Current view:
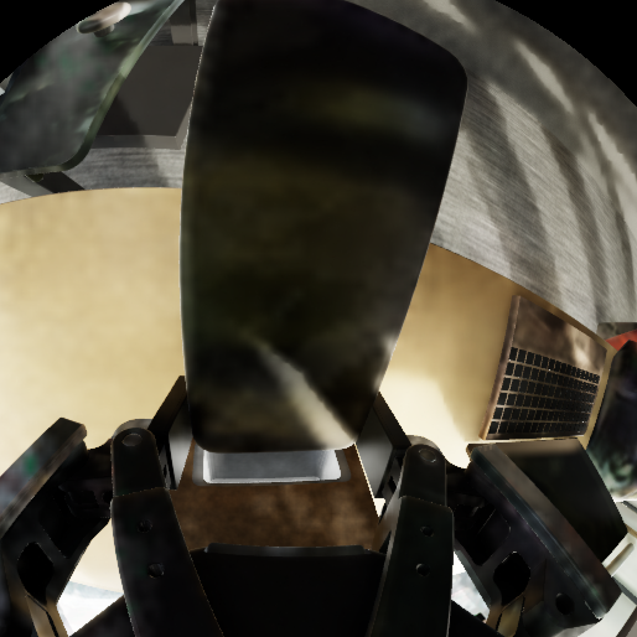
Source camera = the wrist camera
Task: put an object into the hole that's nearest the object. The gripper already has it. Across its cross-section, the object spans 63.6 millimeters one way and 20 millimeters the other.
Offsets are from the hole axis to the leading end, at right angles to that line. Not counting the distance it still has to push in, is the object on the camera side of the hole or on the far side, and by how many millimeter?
On the camera side, 8.6 mm.

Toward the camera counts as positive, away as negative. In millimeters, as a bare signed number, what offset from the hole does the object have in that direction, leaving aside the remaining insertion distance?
8.6

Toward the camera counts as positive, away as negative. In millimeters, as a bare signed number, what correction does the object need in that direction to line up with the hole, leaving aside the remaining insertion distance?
-8.6
